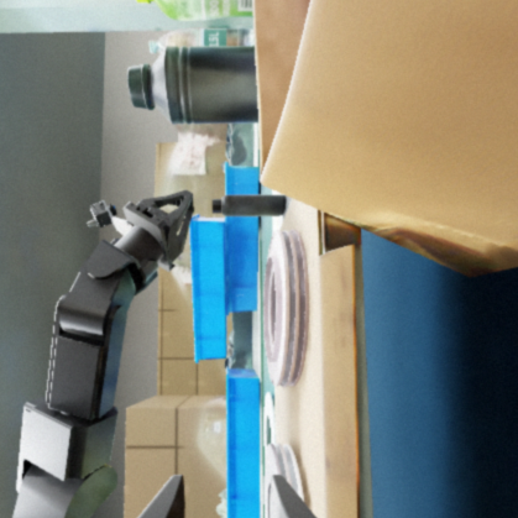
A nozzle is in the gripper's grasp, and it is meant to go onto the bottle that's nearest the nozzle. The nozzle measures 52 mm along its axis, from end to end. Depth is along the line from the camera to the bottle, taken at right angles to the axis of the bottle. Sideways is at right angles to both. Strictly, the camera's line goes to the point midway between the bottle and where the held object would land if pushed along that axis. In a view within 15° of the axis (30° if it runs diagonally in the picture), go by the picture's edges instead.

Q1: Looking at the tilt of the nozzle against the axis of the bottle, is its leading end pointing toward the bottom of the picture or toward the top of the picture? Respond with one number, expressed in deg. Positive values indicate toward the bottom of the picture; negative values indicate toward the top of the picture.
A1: 0
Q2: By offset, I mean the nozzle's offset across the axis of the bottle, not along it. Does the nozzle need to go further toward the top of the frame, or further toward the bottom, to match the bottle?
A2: Further toward the bottom
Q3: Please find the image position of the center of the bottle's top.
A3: (212, 206)
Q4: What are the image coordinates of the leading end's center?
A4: (192, 201)
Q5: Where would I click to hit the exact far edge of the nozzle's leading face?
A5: (193, 202)
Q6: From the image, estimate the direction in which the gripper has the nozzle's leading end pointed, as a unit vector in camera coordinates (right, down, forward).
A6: [1.00, -0.01, 0.01]
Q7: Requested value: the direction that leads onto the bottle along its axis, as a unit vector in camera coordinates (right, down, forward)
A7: [1.00, -0.01, -0.01]
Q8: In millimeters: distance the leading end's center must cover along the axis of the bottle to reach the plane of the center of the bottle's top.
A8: 30.2 mm
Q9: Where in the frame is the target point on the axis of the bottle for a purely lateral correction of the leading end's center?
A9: (192, 206)
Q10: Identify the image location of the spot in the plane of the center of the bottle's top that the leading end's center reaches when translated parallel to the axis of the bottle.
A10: (212, 201)
